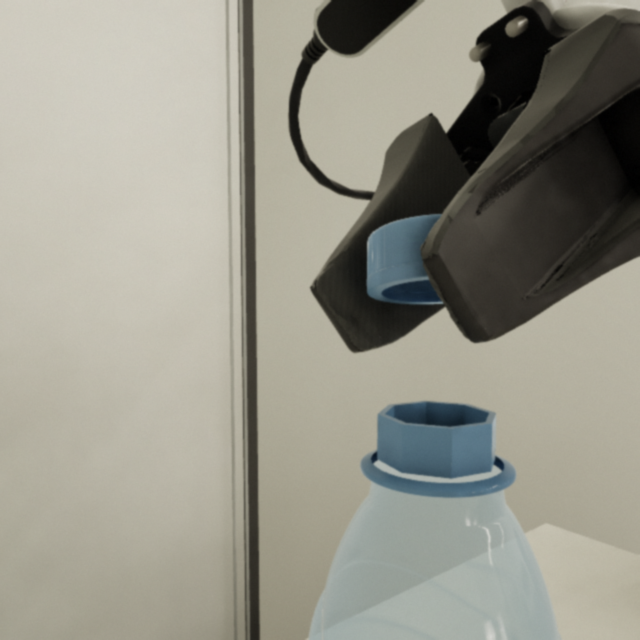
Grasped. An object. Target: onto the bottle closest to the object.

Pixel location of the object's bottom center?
(437, 291)
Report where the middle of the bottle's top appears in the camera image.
(436, 413)
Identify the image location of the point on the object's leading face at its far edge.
(438, 304)
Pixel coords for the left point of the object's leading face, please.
(367, 295)
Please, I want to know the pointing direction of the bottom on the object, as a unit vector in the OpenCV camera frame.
[0.01, 0.99, -0.16]
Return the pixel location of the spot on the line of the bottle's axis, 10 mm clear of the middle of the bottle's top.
(437, 367)
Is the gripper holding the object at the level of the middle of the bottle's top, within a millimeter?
no
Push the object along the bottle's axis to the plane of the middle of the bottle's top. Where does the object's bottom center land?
(435, 405)
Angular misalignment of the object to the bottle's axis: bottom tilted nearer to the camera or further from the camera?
nearer
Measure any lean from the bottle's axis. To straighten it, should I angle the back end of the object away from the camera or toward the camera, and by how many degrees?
Toward the camera, 14 degrees
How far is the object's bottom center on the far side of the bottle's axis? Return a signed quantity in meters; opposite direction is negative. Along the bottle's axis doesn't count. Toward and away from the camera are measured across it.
+0.0078
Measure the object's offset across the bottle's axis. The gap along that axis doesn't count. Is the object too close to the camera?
No.
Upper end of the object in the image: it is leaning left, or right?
left
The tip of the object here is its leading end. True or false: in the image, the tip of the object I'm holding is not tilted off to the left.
True
